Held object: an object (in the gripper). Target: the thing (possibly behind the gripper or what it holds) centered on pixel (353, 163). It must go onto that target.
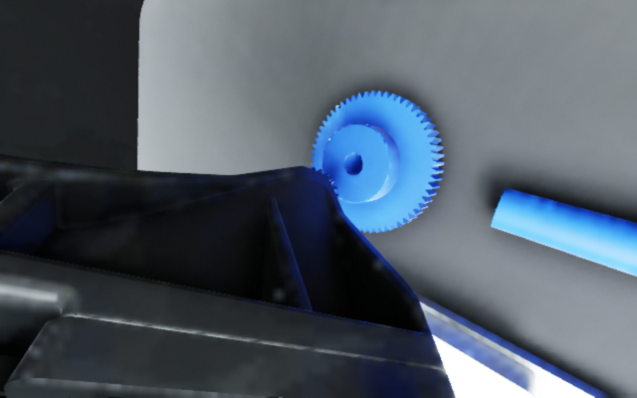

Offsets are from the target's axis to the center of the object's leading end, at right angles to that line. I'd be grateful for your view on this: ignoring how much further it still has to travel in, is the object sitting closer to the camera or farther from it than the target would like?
farther
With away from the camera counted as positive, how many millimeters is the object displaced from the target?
13.9 mm
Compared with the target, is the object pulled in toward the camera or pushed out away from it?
Pushed out
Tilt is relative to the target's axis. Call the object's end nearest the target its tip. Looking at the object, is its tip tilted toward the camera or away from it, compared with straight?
away
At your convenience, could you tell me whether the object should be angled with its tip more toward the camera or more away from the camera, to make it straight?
Toward
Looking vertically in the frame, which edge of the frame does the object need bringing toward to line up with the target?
The top edge
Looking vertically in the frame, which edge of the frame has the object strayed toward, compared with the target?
The bottom edge
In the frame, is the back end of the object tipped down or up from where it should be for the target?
down
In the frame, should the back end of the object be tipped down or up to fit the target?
up
